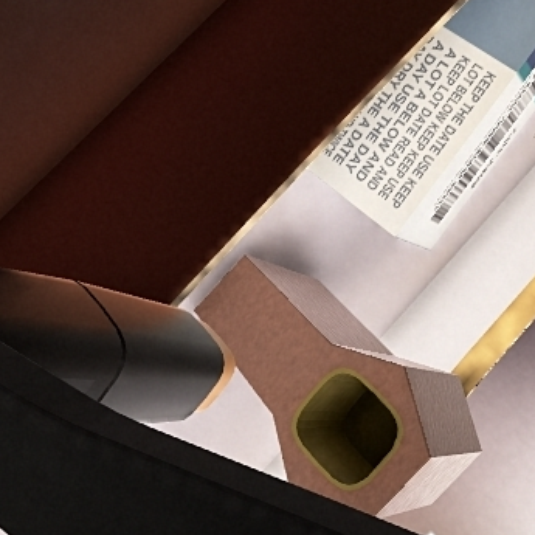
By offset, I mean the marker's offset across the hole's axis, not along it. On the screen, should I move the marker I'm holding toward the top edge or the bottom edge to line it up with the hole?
bottom
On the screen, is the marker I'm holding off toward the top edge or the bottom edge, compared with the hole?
top
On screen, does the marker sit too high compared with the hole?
Yes
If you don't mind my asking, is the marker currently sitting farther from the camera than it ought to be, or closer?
closer
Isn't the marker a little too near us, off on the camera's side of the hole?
Yes
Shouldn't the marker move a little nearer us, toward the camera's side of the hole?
No
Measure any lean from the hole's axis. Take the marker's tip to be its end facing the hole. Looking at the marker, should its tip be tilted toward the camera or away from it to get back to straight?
away
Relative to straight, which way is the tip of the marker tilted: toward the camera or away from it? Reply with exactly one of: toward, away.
toward
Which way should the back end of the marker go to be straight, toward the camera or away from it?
Toward the camera, by 5°.
